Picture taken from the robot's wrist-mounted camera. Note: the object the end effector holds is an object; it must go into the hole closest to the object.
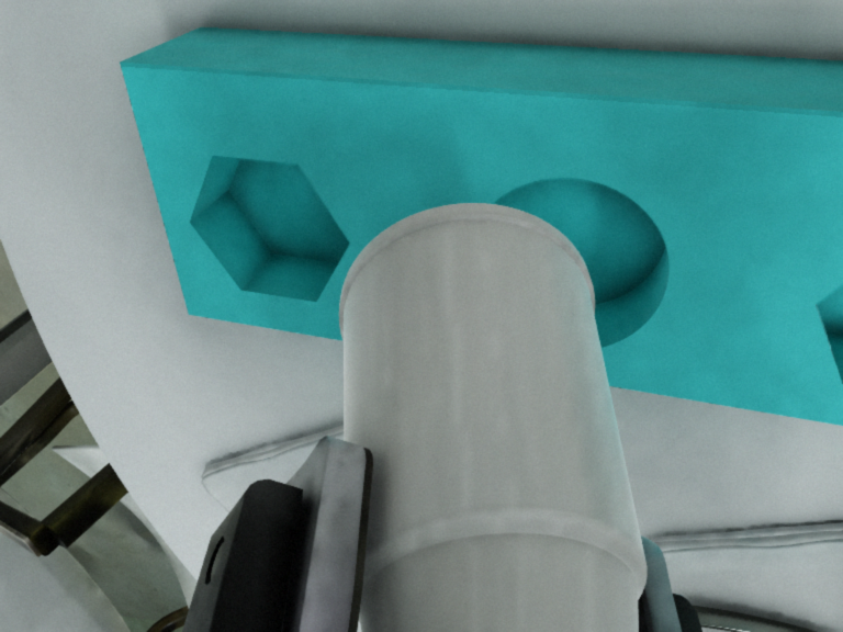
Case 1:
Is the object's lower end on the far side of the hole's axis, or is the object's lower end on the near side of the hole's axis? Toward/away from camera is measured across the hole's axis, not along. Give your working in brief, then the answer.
Leading end at (465, 311), hole at (563, 271)
Gap along the axis ≈ 40.4 mm
Pushed straight in, it lands at (506, 212)
Its miss has a component of 41.3 px to the near side
Scale that way ≈ 3.82 px/mm
Offset = 41.3 / 3.82 = 10.8 mm
Answer: near side

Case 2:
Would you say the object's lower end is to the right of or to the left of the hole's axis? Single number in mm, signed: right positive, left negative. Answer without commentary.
-16.4

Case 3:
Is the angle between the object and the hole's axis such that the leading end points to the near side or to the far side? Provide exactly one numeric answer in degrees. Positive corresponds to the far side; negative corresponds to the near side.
-2
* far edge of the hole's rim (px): (537, 345)
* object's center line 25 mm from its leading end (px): (477, 417)
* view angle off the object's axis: 40°
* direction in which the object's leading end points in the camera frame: [-0.02, -0.65, 0.76]
